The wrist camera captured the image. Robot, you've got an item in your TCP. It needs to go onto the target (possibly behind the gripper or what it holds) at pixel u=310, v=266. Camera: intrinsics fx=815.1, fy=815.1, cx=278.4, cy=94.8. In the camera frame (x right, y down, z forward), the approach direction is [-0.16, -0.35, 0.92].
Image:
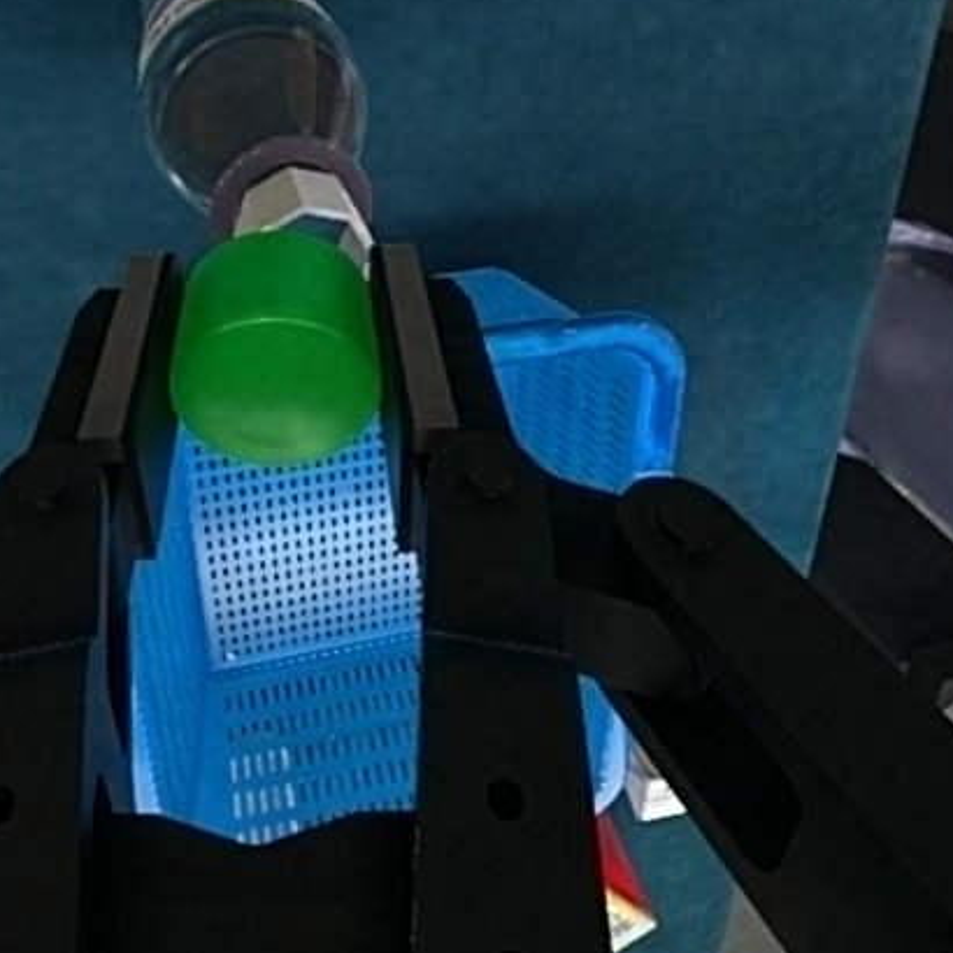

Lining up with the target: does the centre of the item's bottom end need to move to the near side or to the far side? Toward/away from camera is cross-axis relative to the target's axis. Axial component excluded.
Far side
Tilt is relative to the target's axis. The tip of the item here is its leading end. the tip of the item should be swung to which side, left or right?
left
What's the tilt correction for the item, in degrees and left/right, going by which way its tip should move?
11° left
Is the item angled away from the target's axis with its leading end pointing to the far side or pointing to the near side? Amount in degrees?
Near side, 2°
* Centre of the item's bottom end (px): (277, 308)
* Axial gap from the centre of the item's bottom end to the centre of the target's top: 16 mm
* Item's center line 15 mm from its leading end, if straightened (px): (293, 369)
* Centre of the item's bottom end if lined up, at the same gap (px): (329, 318)
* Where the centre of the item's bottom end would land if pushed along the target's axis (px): (264, 256)
